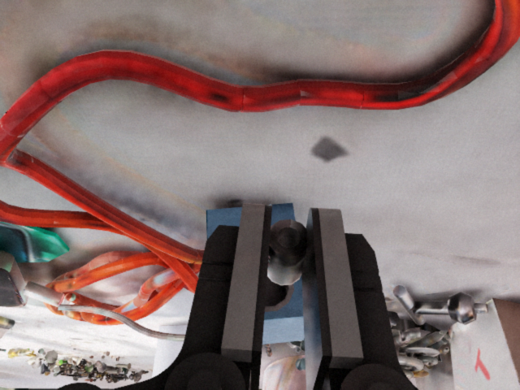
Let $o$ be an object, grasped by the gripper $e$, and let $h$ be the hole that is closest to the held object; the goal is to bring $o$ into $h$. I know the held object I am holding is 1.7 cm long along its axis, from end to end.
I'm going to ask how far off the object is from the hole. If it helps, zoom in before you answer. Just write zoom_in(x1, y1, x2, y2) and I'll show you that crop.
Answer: zoom_in(180, 180, 360, 360)
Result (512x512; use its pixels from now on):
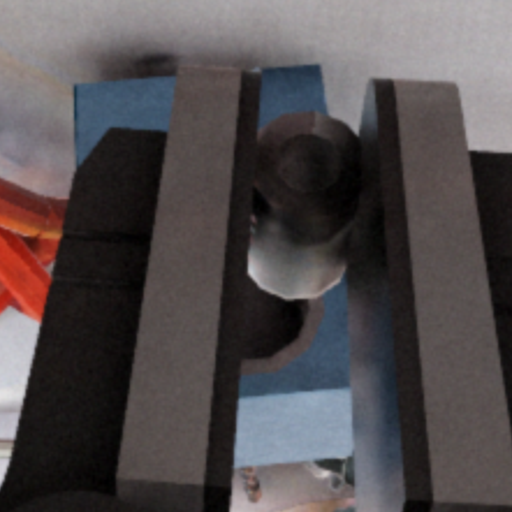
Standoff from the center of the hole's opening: 26 mm
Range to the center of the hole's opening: 13.9 cm
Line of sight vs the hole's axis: 20.6°
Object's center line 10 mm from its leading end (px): (301, 204)
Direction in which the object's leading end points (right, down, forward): [-0.02, 0.60, 0.80]
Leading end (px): (293, 255)
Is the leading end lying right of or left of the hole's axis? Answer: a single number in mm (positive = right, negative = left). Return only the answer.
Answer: 5
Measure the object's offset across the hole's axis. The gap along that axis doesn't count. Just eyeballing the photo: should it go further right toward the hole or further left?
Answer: It should go further left.
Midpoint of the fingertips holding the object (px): (306, 211)
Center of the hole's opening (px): (247, 299)
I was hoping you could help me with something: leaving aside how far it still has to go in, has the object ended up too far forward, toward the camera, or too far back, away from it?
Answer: forward
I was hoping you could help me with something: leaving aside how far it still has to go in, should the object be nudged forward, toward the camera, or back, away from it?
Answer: back
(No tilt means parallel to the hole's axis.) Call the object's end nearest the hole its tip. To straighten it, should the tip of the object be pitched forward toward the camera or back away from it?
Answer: The tip should be pitched back away from the camera.
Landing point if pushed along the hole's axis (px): (284, 344)
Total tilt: 4.1°
